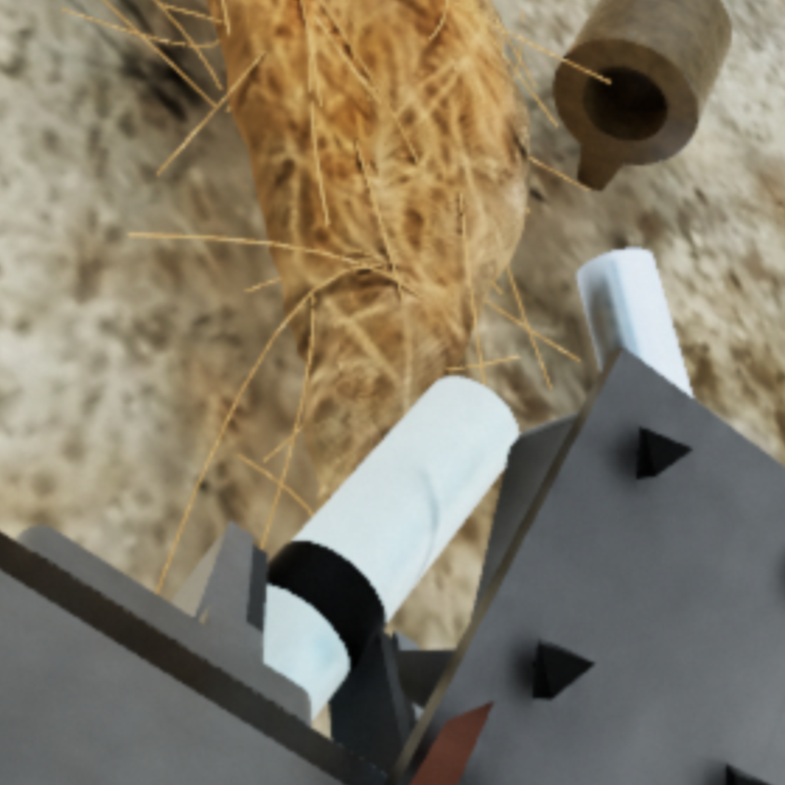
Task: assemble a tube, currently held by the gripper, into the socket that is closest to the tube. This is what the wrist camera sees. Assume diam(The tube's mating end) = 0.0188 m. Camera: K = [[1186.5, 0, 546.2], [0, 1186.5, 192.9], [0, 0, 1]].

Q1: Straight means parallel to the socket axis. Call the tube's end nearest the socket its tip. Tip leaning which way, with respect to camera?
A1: Away from the camera.

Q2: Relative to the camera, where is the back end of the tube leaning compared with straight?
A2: Toward the camera

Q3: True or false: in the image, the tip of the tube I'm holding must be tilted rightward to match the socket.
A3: False

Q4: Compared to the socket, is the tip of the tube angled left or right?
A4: Right.
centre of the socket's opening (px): [623, 104]
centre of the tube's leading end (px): [473, 419]
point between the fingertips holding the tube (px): [297, 624]
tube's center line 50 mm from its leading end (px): [299, 630]
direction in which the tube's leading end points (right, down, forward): [0.46, -0.47, 0.76]
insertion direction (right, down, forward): [0.33, -0.60, 0.73]
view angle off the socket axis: 37°
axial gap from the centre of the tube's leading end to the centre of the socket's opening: 100.1 mm
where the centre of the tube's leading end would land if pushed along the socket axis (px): [629, 110]
